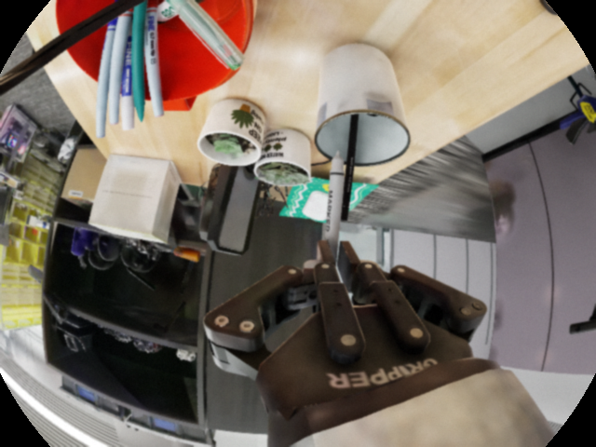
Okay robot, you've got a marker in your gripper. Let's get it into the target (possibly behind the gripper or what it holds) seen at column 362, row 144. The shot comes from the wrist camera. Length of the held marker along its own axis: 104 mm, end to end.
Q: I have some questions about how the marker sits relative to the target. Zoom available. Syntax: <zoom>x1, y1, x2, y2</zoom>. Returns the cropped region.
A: <zoom>250, 20, 460, 230</zoom>
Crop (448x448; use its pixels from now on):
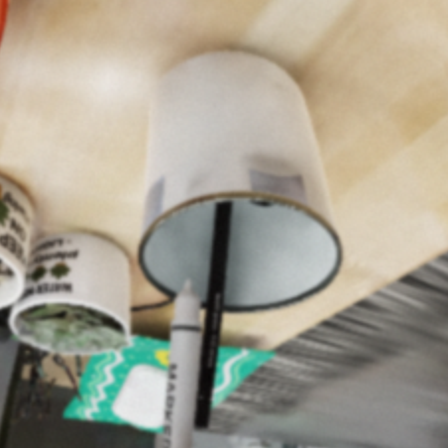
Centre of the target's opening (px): (241, 265)
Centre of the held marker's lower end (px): (188, 278)
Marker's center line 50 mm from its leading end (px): (180, 423)
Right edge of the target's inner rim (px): (336, 268)
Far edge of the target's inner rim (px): (237, 312)
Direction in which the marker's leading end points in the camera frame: [0.06, -0.99, -0.12]
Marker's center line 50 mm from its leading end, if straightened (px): (185, 418)
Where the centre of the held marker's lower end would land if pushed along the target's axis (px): (188, 257)

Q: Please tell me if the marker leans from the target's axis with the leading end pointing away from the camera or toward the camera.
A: Toward

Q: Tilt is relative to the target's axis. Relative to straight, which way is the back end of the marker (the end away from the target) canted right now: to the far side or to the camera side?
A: Far side

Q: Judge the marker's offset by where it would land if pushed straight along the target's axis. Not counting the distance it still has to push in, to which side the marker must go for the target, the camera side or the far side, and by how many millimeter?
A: To the far side, 5.1 mm.

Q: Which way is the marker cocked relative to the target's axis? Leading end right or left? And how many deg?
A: Right, 3.2 deg

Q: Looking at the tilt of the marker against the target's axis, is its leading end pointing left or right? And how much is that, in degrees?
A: Right, 3.2 deg
